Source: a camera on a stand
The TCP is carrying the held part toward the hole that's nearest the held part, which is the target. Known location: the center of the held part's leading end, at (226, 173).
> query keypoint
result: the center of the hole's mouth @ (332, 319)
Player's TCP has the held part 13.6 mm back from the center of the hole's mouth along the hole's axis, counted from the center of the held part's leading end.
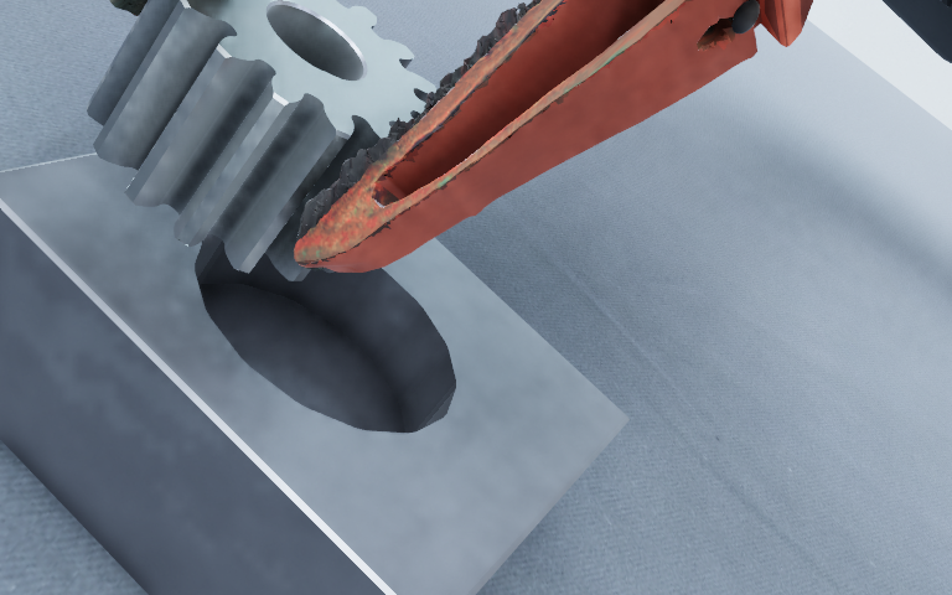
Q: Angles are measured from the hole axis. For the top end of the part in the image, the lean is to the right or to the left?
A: right

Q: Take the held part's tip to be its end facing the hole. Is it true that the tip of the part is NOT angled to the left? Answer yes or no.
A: no

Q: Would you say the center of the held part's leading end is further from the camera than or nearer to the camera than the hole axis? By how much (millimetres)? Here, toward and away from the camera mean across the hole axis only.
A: 4.2 mm nearer

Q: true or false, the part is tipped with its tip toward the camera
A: false

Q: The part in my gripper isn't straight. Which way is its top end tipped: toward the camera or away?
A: Toward the camera.

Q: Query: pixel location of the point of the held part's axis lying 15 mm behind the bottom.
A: (279, 96)

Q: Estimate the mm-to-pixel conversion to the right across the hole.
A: 6.4

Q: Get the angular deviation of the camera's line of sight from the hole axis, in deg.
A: 58

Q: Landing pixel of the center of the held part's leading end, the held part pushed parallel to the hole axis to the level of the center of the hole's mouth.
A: (184, 241)
